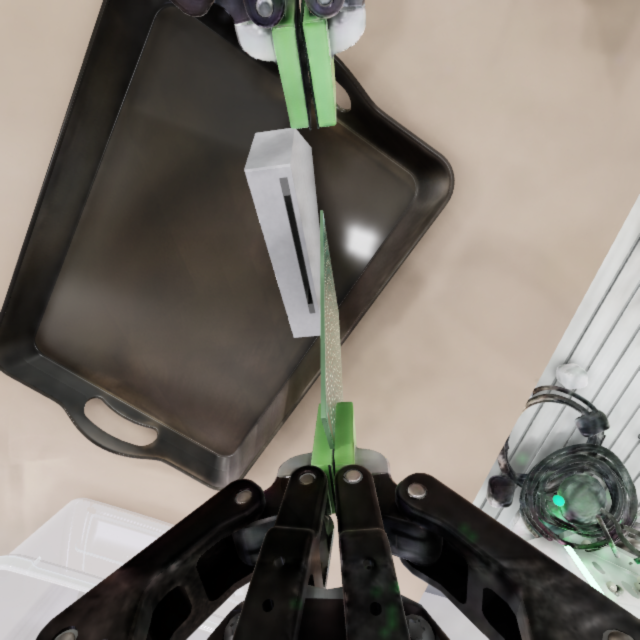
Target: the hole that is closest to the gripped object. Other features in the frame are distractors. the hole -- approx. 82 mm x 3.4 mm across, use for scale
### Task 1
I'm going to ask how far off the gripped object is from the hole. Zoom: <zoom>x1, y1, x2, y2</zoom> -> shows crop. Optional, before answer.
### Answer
<zoom>160, 150, 500, 490</zoom>
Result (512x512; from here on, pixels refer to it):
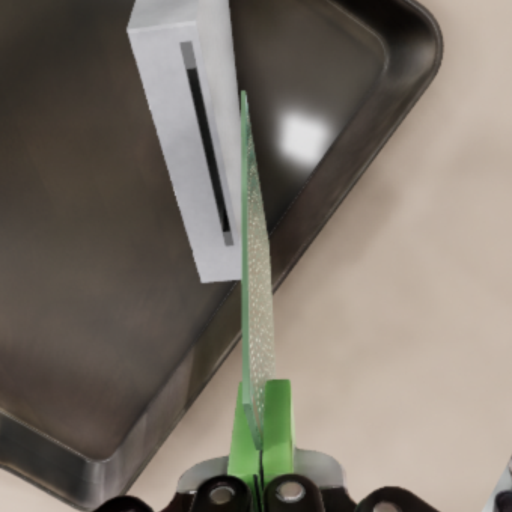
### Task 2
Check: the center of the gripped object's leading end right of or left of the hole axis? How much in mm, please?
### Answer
Right, 18.6 mm
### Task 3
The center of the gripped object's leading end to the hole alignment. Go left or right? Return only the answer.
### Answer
Left
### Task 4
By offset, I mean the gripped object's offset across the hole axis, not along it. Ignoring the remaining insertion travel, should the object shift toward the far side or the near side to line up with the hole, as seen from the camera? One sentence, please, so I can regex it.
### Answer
It should shift toward the near side.
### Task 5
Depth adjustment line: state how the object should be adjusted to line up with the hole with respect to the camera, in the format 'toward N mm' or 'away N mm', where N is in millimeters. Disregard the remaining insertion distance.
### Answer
toward 4.4 mm
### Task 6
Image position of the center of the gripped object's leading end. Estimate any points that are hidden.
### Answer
(256, 178)
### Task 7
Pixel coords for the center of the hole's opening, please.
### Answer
(211, 161)
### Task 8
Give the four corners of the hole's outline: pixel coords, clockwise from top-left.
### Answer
(186, 69), (196, 68), (230, 231), (223, 231)
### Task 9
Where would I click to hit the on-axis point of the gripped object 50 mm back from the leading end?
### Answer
(260, 271)
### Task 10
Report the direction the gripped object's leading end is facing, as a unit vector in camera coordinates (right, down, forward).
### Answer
[0.00, -0.73, 0.68]
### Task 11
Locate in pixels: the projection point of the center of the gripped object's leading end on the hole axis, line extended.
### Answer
(210, 169)
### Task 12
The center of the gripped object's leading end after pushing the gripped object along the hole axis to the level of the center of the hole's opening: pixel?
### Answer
(256, 170)
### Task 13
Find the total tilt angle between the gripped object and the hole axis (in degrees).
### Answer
1°
